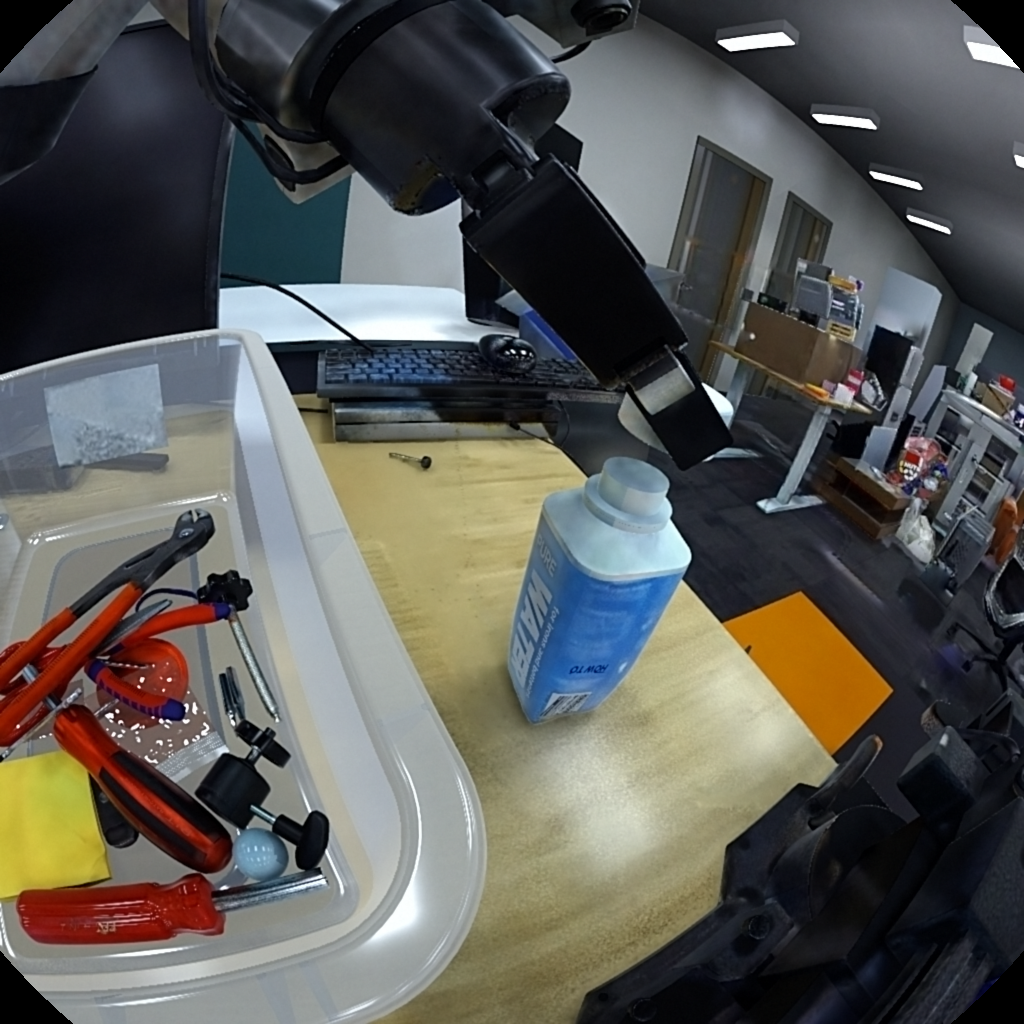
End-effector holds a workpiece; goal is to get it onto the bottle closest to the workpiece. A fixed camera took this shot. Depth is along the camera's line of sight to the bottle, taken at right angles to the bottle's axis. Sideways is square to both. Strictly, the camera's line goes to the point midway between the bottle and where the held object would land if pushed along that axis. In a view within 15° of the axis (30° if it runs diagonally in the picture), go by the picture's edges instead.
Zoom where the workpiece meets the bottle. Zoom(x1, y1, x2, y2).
zoom(560, 360, 750, 550)
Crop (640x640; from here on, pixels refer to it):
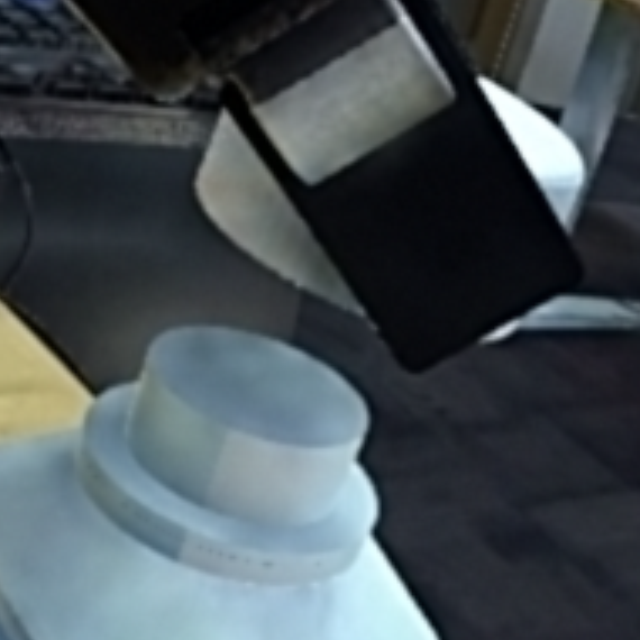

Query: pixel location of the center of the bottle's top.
(260, 383)

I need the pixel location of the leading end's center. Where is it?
(359, 246)

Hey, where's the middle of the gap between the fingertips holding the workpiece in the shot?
(463, 232)

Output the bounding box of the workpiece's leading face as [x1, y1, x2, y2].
[195, 161, 515, 343]

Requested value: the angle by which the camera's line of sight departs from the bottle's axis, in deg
65

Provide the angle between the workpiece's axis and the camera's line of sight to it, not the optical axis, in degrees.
71

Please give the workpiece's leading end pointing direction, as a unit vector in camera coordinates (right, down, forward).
[-0.23, 0.78, 0.58]

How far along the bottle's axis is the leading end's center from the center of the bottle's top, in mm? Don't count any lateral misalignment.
20 mm

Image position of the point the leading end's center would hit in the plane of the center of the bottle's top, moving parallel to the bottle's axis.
(305, 396)

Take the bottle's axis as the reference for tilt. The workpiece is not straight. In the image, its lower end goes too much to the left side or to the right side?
left

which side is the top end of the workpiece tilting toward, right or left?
right

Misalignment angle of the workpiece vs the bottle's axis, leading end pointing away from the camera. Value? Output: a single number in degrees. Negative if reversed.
0

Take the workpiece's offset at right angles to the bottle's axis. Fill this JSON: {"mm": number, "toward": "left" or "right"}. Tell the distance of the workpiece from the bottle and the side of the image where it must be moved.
{"mm": 6, "toward": "left"}
